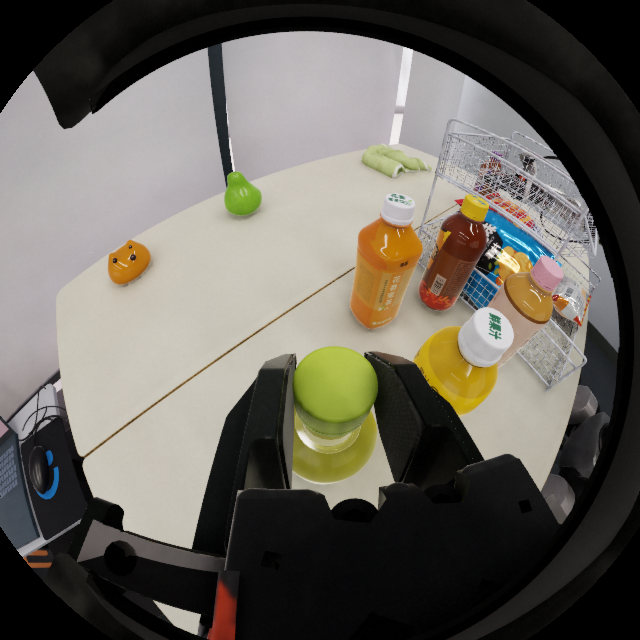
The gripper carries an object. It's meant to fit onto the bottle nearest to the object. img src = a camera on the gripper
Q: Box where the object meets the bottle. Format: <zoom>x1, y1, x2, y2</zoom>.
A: <zoom>250, 310, 380, 440</zoom>
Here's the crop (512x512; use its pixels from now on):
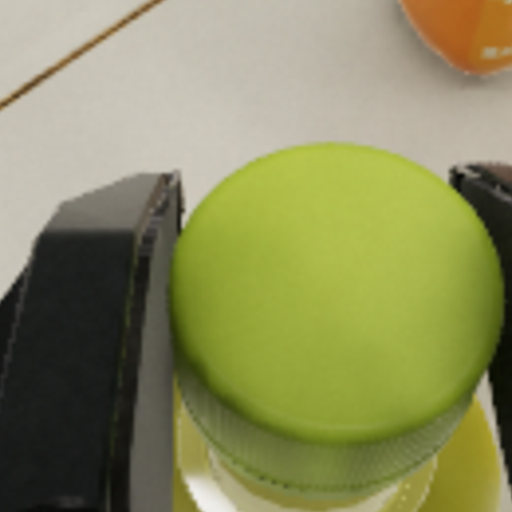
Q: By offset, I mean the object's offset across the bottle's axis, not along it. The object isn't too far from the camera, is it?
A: Yes, it is.
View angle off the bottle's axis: 16°
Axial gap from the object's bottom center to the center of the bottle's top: 8.5 mm
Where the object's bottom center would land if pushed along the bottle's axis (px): [320, 383]
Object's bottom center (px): [325, 358]
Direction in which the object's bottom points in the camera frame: [-0.02, 0.64, 0.77]
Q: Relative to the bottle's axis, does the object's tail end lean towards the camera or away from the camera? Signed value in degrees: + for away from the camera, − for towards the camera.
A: 4
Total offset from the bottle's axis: 2.0 mm
